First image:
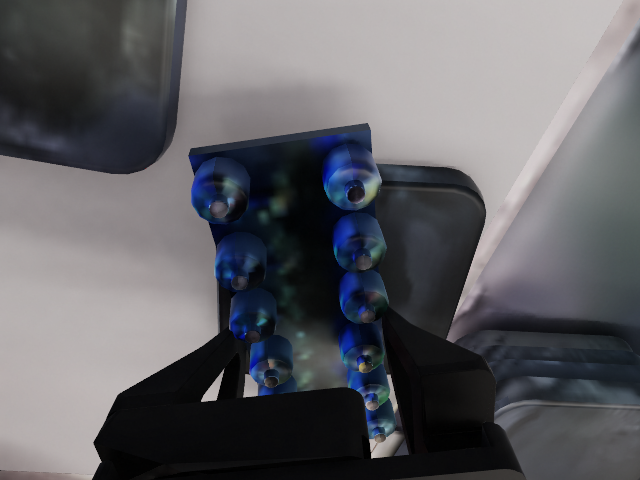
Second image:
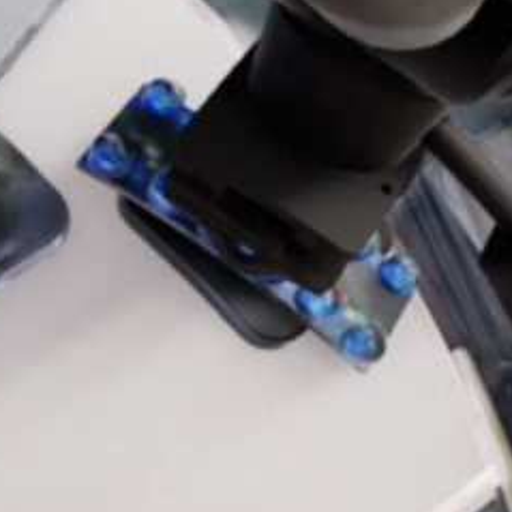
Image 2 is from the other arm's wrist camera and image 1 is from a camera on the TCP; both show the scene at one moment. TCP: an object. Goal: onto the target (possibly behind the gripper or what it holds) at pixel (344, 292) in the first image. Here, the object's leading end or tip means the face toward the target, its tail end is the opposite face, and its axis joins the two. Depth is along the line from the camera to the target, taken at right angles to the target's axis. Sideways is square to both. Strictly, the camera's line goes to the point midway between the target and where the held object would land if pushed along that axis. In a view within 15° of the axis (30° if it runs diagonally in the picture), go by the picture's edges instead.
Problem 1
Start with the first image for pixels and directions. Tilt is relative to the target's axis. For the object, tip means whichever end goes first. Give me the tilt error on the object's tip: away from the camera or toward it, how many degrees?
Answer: Toward the camera, 2°

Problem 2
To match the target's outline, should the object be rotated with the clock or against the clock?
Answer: with

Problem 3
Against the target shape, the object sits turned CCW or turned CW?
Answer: CCW

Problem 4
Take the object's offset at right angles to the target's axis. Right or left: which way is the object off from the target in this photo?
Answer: It's off to the left.

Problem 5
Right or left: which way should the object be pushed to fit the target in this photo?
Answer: It should be pushed to the right.

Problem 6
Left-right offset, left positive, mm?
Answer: 17.0 mm
